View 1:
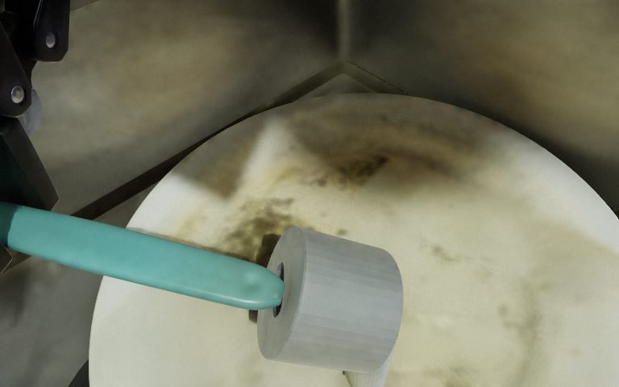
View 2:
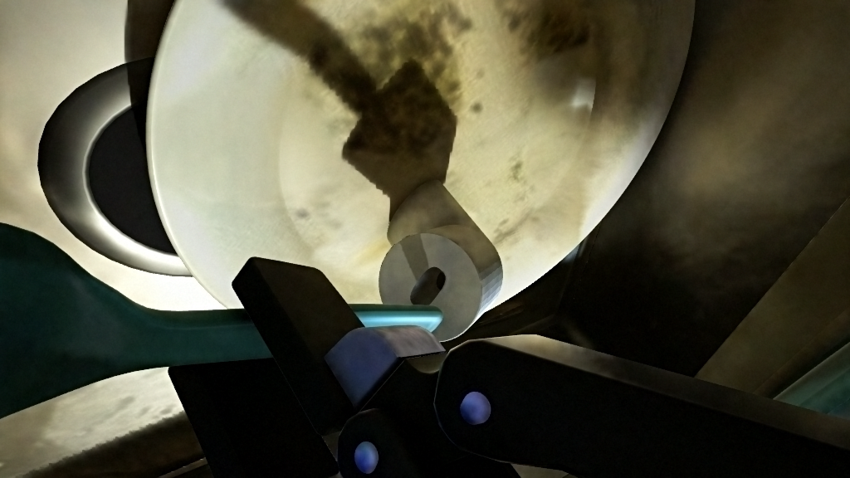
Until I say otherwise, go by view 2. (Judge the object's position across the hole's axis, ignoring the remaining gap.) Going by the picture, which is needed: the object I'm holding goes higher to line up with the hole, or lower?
higher

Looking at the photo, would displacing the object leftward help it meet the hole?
Yes

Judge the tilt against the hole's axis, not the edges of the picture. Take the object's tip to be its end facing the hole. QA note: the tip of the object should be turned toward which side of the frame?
Left

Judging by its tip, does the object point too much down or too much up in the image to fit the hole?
down

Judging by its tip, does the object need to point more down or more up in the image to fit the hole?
up

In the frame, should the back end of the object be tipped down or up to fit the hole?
down
